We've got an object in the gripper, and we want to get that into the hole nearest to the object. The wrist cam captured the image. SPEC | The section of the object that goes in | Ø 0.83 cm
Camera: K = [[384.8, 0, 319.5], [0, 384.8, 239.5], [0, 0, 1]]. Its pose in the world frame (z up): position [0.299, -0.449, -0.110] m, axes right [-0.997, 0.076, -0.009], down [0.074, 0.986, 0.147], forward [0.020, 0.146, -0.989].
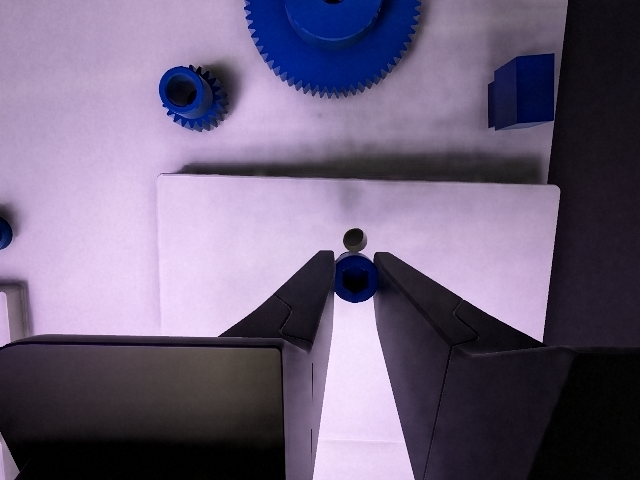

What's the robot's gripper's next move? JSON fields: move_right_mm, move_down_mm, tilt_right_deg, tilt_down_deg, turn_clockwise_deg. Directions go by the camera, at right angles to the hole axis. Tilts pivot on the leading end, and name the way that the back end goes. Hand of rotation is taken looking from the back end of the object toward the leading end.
{"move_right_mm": 3.4, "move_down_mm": -5.4, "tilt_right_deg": 1, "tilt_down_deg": 3, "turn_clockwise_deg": 0}

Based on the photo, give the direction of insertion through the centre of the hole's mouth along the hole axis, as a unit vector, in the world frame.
[0.00, 0.00, -1.00]

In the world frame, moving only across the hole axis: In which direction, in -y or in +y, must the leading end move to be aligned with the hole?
-y

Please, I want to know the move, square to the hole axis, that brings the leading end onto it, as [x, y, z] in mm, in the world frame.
[-3.8, -5.1, 0.0]
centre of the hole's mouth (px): (355, 240)
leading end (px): (349, 263)
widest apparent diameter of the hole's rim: 24 px
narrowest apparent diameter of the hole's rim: 23 px
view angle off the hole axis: 9.7°
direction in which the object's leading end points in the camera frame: [0.02, -0.09, 1.00]
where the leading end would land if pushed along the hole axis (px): (346, 254)
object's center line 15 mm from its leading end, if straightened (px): (352, 273)
